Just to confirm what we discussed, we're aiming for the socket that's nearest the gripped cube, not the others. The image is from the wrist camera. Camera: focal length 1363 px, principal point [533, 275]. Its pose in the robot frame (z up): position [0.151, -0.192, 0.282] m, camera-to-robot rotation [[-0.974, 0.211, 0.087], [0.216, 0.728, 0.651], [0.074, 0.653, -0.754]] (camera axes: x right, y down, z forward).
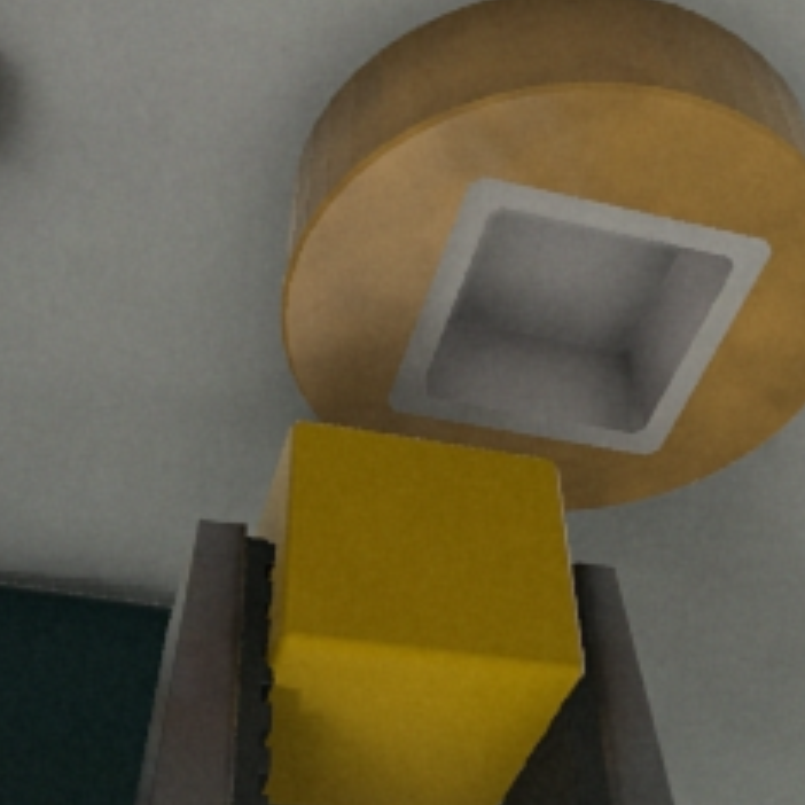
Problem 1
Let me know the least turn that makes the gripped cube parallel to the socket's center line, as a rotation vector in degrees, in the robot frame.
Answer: [1, 1, 0]

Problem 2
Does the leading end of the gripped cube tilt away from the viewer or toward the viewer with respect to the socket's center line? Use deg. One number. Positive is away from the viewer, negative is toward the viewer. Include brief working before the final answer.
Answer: If it were straight, the gripped cube would be seen about 51° from end-on
It's seen about 52° from end-on
Its back end leans 52 - 51 = 1° away from the viewer, so its leading end points toward the viewer
So: -1

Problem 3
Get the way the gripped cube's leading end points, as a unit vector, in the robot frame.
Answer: [0.01, -0.02, -1.00]

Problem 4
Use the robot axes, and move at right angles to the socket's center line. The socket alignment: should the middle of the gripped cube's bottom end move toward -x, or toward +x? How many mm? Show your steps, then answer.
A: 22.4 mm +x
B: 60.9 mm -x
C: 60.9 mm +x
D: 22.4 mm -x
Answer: Move to the right ≈ 22.8 mm, along [-0.98, 0.19, 0.00]
Move away from the viewer ≈ -0.5 mm, along [0.19, 0.98, 0.00]
x: 22.8 × -0.98 + -0.5 × 0.19 = -22.4 mm
So: D

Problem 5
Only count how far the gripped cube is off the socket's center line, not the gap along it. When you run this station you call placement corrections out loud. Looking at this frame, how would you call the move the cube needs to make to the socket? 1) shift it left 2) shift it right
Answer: 2

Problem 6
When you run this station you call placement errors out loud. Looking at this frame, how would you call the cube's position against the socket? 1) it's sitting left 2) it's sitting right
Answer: 1

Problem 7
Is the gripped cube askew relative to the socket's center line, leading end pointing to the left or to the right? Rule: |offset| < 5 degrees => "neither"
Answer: neither

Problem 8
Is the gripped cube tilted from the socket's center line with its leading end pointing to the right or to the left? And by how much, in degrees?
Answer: Left, 1 degree

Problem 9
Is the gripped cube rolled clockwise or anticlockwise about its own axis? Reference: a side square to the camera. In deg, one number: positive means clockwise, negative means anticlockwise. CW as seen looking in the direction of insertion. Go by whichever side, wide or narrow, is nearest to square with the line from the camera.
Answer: 16

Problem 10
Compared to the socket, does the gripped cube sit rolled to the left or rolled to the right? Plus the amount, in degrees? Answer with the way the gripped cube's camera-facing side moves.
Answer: 0 degrees
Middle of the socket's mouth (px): [572, 329]
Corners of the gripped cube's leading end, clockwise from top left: [293, 411], [560, 453], [477, 613], [236, 584]
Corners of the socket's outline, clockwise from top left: [492, 205], [738, 259], [641, 434], [417, 395]
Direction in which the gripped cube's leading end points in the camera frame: [-0.09, -0.66, 0.74]
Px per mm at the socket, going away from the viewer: 5.7
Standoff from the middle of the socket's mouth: 28.3 mm
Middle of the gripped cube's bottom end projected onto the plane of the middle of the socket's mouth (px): [393, 344]
